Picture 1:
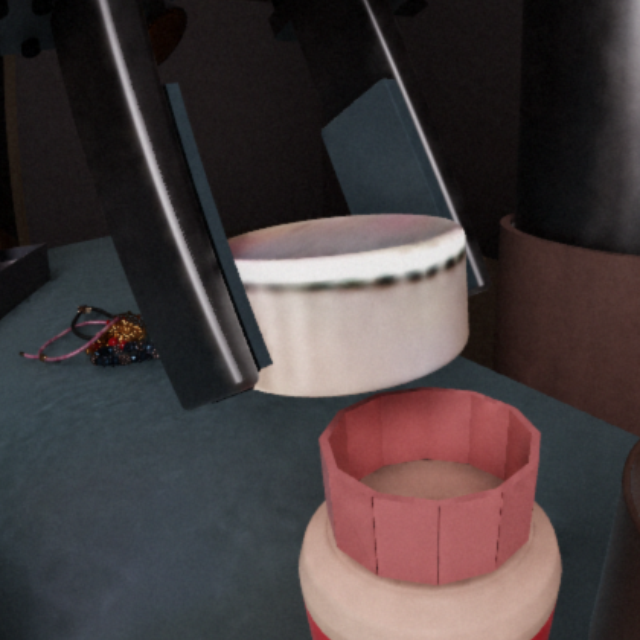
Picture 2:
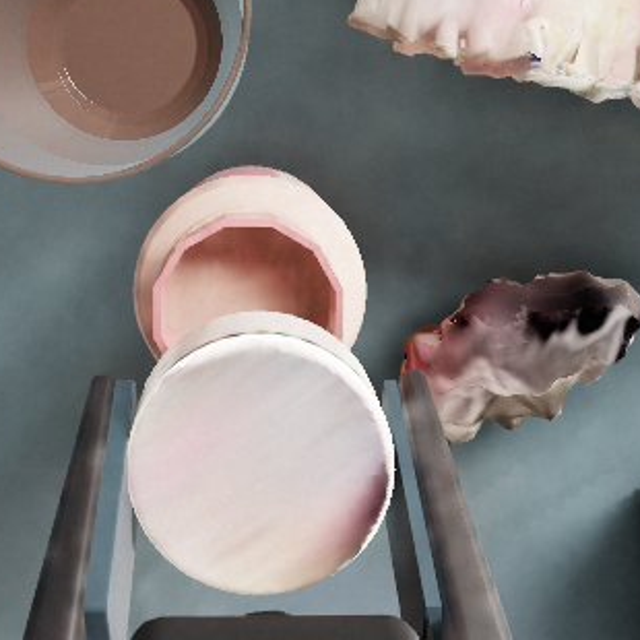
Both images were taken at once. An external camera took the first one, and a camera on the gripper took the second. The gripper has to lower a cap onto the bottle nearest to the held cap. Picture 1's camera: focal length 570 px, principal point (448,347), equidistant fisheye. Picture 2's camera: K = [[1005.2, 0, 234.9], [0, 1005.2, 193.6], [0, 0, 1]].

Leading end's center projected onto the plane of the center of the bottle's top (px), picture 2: (258,409)
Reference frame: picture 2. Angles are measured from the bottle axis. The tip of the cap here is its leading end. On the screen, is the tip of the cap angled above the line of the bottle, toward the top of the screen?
Yes
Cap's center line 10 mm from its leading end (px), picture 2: (259,449)
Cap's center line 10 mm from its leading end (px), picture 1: (338,287)
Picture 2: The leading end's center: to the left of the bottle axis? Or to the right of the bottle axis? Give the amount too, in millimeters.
1.8 mm right
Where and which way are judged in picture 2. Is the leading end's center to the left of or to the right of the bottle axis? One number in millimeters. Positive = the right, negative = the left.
1.8
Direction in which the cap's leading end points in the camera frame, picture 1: [0.05, 0.93, 0.36]
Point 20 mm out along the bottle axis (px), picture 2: (247,335)
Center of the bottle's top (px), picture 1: (430,436)
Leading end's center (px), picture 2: (258,426)
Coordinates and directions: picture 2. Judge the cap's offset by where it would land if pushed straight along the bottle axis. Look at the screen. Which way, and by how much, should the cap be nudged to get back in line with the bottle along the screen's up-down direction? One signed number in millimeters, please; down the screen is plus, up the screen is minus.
-17.4 mm
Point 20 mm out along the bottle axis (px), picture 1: (432,316)
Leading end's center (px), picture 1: (345,345)
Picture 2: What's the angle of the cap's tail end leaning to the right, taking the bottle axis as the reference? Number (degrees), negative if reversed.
1
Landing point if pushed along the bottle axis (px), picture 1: (348,405)
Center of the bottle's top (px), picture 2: (248,313)
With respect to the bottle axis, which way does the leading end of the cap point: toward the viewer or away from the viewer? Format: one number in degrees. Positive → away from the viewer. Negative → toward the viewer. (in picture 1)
-2
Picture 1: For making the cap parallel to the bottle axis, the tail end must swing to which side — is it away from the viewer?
No
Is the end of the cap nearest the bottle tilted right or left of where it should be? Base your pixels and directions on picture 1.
right
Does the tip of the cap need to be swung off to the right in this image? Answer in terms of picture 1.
No.
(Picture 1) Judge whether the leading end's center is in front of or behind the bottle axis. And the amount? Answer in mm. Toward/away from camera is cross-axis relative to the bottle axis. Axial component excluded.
11.2 mm behind
